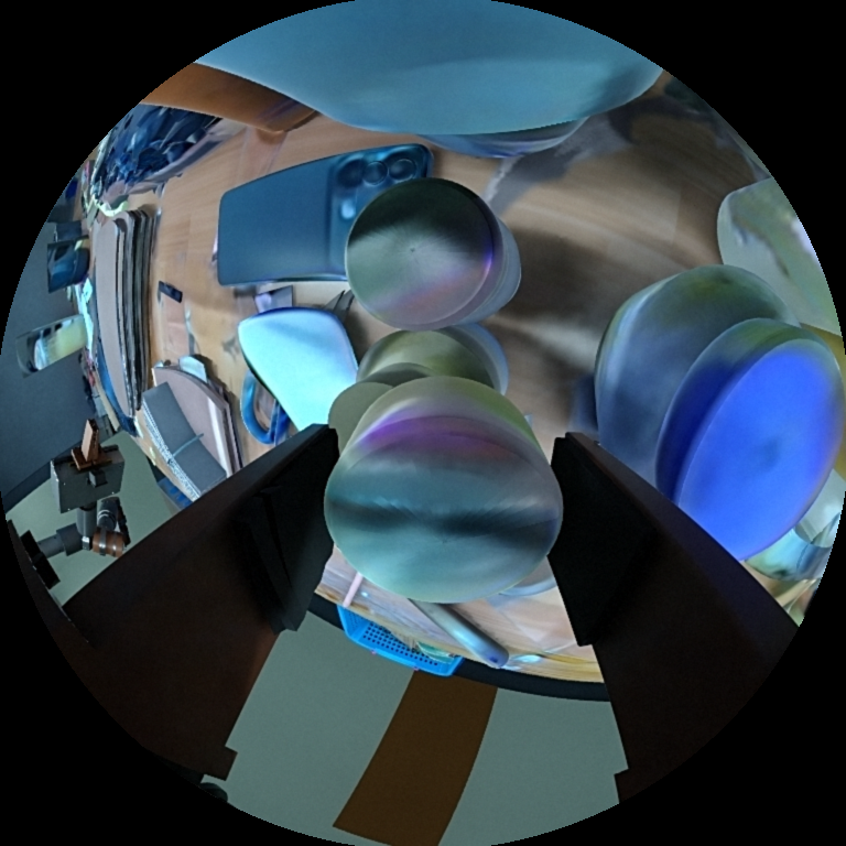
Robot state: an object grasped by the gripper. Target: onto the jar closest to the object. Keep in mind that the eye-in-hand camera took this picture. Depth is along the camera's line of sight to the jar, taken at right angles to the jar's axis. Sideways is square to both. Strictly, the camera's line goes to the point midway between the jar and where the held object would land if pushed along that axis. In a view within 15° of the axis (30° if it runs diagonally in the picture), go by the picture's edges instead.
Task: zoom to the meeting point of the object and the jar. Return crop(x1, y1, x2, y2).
crop(110, 250, 610, 750)
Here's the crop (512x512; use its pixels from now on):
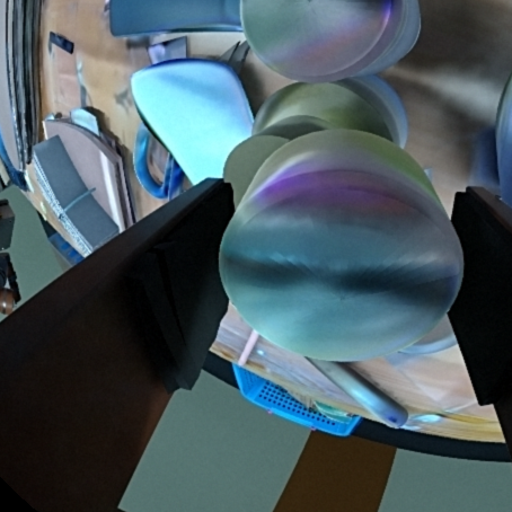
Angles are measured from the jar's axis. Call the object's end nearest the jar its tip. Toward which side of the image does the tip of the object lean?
Left
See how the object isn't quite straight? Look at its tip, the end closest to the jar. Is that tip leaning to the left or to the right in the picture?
Left
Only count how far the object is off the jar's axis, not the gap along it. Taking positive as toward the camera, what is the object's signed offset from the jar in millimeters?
+10.4 mm
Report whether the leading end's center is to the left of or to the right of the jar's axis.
Right
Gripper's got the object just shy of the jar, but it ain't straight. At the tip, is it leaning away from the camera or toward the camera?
Away
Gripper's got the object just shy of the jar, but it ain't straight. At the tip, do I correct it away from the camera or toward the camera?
Toward
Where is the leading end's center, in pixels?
(341, 228)
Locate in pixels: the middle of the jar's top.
(279, 199)
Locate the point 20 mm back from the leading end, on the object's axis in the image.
(340, 288)
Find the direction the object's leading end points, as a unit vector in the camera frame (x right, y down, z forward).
[0.08, -0.41, 0.91]
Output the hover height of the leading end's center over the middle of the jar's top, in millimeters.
7.3 mm
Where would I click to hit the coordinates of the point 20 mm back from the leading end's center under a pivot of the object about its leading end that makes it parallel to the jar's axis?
(311, 287)
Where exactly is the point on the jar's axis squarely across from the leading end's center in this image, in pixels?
(266, 213)
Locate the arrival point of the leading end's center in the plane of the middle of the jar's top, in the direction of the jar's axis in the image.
(349, 212)
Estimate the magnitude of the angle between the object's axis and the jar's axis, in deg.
15.5°
